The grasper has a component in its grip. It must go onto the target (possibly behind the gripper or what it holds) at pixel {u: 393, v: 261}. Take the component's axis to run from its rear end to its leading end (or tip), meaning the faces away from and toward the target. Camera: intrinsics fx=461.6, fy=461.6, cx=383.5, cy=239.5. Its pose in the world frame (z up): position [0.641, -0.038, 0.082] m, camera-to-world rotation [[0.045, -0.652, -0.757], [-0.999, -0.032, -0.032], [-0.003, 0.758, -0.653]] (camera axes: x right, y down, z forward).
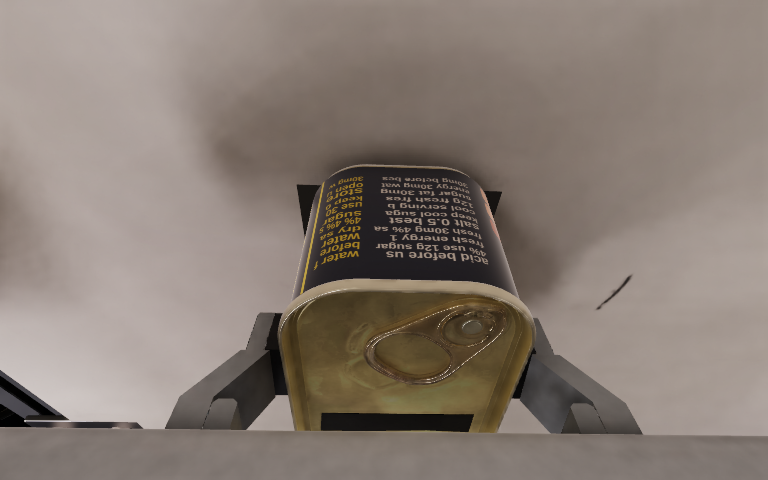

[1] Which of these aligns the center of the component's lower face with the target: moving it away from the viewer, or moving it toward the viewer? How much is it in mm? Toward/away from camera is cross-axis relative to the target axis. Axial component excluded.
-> 0.7 mm toward

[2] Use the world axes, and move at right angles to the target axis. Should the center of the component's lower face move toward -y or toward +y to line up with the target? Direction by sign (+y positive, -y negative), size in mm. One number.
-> 0.3

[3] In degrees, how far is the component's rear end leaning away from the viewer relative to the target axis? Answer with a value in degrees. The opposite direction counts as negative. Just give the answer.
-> -8

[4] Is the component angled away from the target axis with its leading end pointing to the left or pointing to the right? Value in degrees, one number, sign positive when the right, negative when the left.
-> -1

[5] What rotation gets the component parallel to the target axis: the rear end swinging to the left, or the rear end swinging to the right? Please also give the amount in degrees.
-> 1° left

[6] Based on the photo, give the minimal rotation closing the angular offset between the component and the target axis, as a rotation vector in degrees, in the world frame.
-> [0, -8, 0]

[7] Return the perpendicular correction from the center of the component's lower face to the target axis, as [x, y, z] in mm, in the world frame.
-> [0.7, 0.3, 0.0]
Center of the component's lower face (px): [394, 278]
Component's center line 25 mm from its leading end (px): [395, 338]
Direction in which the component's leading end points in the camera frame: [0.00, -0.66, 0.75]
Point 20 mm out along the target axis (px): [393, 310]
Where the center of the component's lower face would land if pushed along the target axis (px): [393, 262]
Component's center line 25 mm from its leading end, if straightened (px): [395, 344]
